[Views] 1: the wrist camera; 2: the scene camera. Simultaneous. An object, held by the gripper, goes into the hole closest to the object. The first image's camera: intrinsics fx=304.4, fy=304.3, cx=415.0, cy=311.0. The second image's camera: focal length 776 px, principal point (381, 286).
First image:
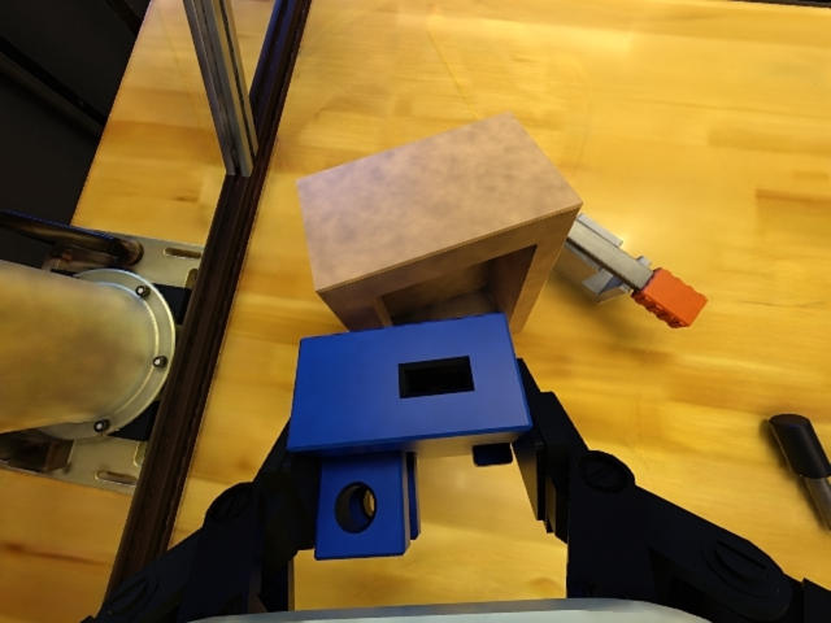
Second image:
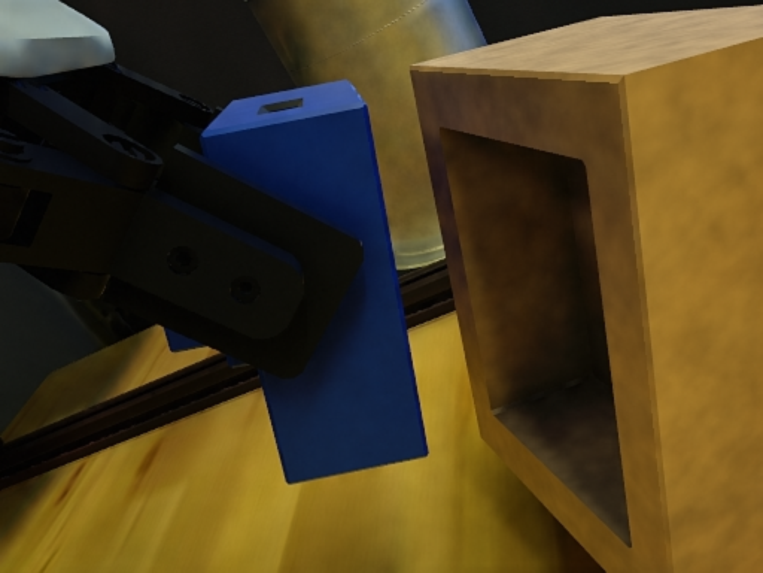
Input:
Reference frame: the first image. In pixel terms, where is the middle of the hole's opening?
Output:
(455, 318)

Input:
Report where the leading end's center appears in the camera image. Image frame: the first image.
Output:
(417, 366)

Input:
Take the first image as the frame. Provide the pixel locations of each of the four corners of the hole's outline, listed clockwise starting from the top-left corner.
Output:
(368, 299), (538, 243), (507, 329), (404, 364)

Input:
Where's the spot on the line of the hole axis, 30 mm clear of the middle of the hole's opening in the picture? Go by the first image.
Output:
(479, 375)

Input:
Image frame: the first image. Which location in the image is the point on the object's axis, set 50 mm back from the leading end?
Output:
(428, 512)

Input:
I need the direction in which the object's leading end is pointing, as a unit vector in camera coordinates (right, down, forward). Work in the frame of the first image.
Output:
[-0.07, -0.87, 0.49]

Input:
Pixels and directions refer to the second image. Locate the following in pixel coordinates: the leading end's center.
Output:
(386, 252)

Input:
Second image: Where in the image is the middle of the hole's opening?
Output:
(526, 319)

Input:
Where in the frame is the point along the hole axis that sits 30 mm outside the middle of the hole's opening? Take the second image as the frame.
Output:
(403, 361)

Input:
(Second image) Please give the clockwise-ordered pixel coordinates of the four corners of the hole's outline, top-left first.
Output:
(438, 126), (585, 160), (632, 551), (491, 413)

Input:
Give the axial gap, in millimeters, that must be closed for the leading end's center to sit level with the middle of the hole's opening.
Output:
22.2 mm

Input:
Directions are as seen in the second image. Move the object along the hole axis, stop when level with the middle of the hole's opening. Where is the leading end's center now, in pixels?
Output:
(469, 226)

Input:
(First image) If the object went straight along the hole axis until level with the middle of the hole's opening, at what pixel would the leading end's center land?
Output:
(402, 319)

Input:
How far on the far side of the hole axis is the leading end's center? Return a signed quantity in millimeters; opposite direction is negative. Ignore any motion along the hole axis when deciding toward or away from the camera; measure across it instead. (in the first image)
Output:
-18.5

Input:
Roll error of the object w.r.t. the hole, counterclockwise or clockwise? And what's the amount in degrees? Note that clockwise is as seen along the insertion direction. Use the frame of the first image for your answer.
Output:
counterclockwise, 1°

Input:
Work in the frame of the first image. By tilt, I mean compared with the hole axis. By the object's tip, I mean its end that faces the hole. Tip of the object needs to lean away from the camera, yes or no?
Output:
No

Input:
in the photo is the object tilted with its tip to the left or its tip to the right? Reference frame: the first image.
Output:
right

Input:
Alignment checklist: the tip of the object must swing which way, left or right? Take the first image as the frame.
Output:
left

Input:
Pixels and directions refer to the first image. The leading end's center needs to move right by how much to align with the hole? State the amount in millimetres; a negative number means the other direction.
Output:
23.2

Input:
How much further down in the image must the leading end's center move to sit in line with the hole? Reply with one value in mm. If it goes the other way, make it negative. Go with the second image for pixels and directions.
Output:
24.9
